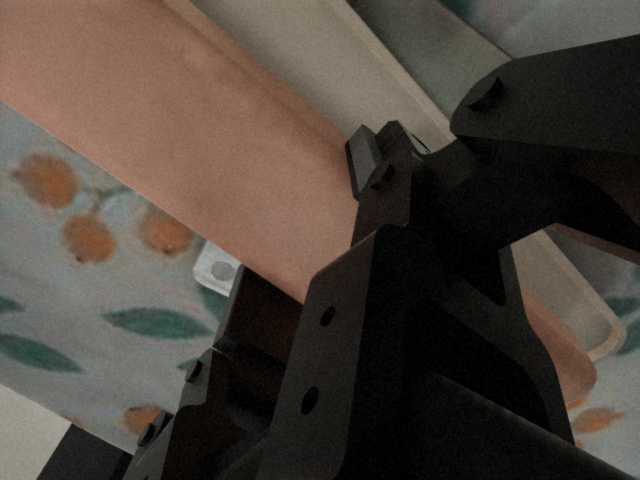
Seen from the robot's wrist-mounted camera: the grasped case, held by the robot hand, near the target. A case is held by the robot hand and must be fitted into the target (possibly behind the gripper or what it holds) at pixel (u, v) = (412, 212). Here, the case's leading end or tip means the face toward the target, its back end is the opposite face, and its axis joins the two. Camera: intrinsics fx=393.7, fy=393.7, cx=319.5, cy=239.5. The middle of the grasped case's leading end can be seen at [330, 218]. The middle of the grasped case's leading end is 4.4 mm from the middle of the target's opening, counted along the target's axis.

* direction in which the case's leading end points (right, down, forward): [0.06, -0.49, 0.87]
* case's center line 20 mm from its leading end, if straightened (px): [330, 252]
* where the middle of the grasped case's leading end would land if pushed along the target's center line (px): [330, 211]
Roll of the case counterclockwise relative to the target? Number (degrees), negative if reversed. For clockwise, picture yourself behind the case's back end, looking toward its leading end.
5
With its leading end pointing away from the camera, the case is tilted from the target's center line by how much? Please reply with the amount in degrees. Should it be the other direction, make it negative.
1
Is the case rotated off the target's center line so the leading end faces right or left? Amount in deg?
right, 1°
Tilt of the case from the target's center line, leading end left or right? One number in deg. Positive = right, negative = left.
1
